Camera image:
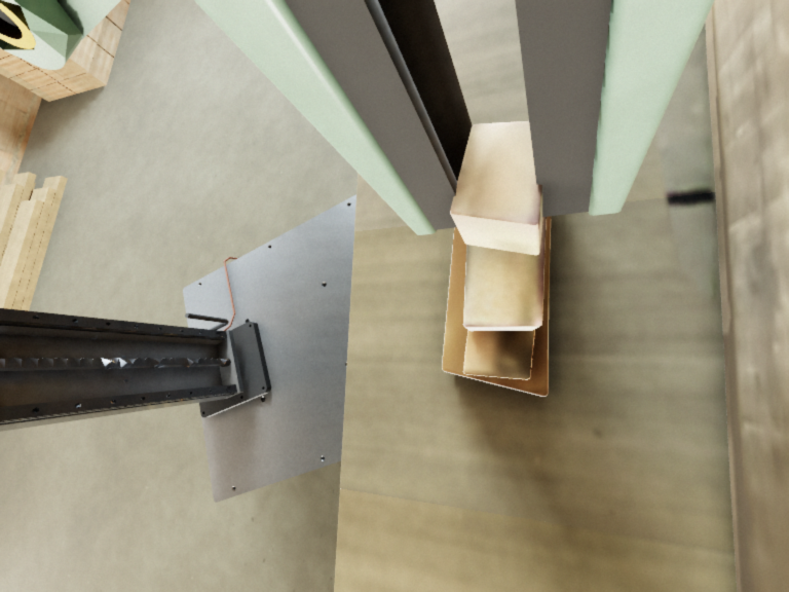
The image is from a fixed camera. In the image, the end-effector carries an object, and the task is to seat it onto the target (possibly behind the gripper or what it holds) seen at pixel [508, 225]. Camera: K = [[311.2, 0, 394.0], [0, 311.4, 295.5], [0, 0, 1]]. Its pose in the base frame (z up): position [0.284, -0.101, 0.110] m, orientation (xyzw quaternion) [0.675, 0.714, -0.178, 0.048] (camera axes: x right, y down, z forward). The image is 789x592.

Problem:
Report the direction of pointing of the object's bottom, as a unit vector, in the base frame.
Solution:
[0.13, 0.17, -0.98]
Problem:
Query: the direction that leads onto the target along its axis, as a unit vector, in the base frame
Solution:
[0.00, 0.00, -1.00]
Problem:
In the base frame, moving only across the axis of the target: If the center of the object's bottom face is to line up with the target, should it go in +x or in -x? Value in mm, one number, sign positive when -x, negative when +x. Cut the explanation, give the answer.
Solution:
-0.1
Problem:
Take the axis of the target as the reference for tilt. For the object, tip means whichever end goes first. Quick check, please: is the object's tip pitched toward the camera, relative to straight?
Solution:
Yes
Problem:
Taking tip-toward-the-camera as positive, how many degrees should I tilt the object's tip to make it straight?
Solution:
-7 degrees
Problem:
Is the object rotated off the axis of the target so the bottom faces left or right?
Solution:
Right
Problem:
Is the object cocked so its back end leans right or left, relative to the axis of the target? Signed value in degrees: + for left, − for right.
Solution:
+10
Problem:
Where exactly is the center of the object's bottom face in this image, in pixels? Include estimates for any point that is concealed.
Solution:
(508, 208)
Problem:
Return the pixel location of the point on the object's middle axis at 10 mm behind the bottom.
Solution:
(500, 176)
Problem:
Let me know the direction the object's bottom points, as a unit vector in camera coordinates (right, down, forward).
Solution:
[0.46, 0.32, 0.83]
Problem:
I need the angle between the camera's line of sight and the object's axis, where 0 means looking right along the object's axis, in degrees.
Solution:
34 degrees
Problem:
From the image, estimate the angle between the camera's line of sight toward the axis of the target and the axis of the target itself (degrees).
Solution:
23 degrees
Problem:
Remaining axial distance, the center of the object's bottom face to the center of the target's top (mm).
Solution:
8.7 mm
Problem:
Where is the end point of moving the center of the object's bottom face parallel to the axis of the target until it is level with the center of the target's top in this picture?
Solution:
(507, 225)
